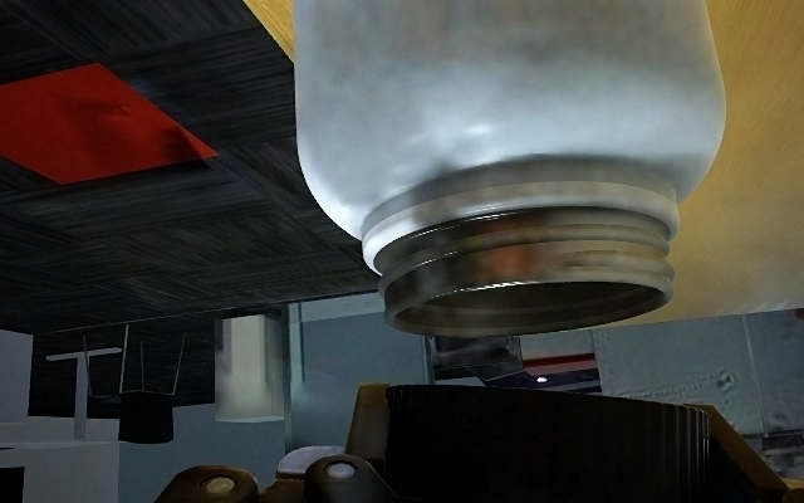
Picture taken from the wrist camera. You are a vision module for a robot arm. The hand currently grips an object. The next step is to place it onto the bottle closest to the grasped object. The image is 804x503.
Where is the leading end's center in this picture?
(540, 399)
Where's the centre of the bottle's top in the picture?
(525, 314)
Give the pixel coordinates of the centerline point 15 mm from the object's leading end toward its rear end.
(537, 471)
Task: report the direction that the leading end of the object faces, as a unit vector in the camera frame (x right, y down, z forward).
[0.09, -0.97, 0.24]
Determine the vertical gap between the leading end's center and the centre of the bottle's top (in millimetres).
16
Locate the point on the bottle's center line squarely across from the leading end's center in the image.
(534, 395)
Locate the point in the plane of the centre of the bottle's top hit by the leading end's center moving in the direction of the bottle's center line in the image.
(531, 325)
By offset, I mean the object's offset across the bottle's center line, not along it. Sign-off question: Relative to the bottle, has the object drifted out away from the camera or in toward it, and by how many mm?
Out away from the camera, 16 mm
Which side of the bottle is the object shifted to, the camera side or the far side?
The far side, 16 mm.
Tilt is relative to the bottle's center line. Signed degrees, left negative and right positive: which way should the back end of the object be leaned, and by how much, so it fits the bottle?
+8.6°
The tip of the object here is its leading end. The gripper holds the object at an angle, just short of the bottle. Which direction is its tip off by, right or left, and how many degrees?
Right, 8.6 degrees
